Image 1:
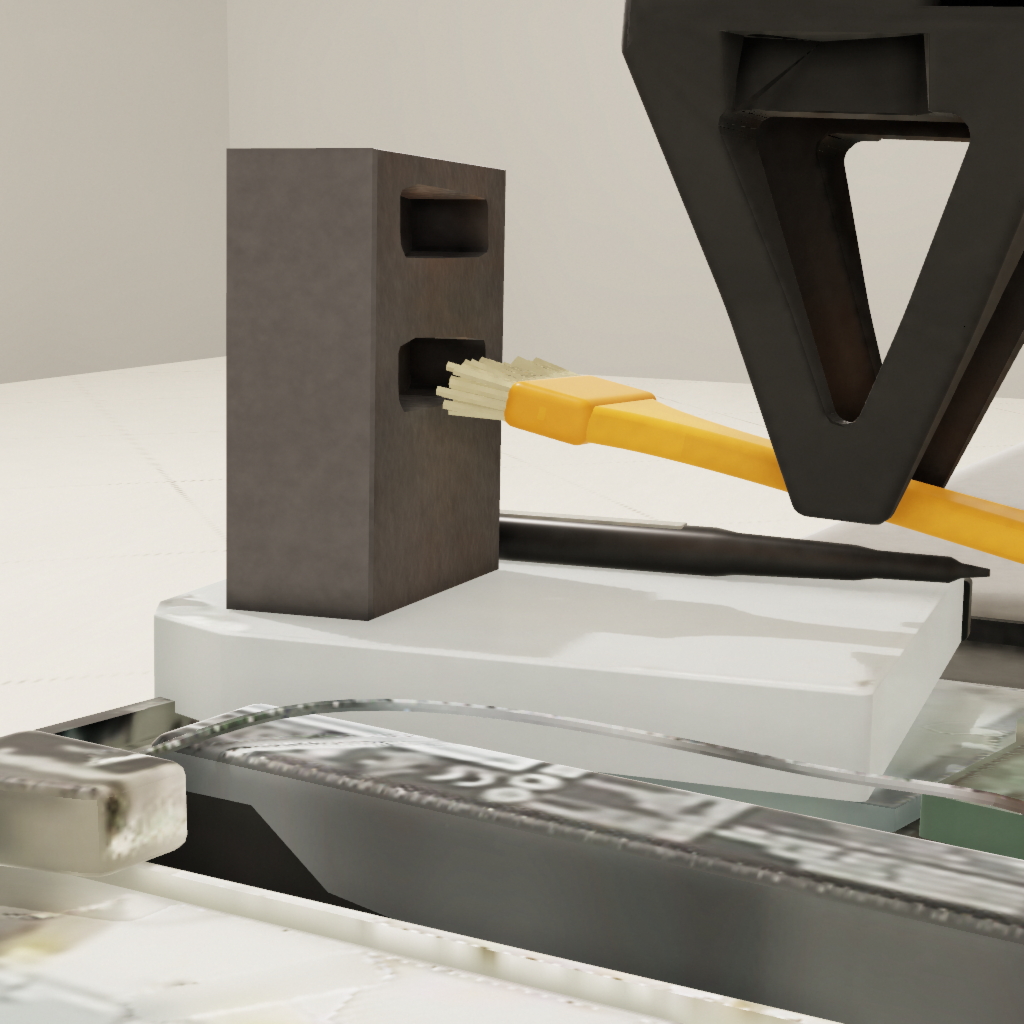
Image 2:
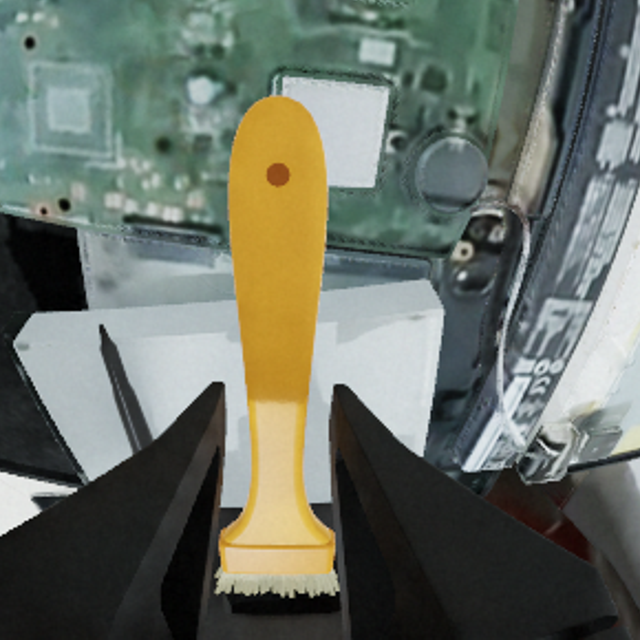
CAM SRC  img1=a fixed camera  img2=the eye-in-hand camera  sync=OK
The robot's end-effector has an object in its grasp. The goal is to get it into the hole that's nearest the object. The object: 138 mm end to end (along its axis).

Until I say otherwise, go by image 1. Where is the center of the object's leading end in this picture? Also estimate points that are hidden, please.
(485, 380)

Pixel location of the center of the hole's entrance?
(444, 370)

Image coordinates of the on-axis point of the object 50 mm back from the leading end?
(756, 458)

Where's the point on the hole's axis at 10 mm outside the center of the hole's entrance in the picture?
(499, 372)

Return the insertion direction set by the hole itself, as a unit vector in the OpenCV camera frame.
[-0.94, -0.06, 0.33]

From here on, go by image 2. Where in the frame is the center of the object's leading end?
(277, 588)

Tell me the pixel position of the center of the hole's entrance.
(286, 599)

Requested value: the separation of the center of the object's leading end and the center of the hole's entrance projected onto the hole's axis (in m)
0.007 m

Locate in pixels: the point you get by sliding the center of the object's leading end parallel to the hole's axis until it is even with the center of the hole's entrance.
(279, 595)

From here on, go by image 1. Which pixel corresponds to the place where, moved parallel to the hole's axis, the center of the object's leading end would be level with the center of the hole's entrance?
(449, 379)

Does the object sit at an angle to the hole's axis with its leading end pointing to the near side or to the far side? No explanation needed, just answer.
far side

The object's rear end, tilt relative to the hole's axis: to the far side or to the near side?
near side

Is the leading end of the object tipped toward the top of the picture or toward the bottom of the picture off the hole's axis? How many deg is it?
up, 12°

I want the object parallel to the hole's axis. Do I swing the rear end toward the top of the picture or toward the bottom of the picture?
up

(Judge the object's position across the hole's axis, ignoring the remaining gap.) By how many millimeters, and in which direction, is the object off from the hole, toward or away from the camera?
2 mm away from the camera

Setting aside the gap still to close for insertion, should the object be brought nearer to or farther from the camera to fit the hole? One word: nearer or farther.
nearer

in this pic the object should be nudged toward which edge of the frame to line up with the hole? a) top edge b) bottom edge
a

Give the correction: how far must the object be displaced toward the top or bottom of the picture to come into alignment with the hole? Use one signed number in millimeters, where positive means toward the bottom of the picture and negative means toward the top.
-1 mm

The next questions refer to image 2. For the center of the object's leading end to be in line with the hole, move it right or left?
right
